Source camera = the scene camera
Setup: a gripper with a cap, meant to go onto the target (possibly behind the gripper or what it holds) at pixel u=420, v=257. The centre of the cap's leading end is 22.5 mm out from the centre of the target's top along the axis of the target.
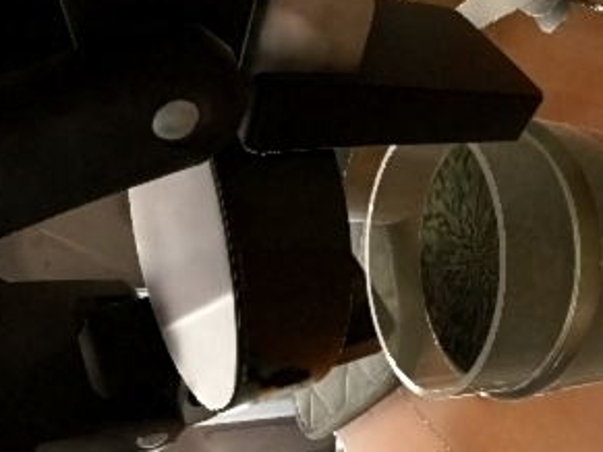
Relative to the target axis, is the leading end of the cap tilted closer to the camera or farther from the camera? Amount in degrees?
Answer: 10.6° farther
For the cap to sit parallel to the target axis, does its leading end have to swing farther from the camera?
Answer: no
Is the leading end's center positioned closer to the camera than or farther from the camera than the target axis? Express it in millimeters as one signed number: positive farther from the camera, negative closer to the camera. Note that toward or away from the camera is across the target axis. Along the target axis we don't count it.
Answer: 2.3
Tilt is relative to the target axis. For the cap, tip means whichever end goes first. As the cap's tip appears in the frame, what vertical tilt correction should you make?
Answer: Tip tilted down
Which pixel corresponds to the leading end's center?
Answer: (259, 220)
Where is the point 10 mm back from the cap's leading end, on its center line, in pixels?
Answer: (186, 235)
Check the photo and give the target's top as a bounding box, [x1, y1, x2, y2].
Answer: [365, 116, 504, 399]
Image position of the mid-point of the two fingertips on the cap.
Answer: (425, 199)
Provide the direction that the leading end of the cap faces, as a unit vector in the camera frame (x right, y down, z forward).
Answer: [0.79, -0.24, 0.57]
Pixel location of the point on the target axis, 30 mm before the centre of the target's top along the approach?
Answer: (205, 262)
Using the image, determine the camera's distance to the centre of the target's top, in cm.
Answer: 8.2 cm
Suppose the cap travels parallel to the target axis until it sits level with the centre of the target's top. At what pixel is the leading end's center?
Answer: (412, 221)
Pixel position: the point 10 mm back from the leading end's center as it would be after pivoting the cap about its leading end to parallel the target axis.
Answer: (182, 221)
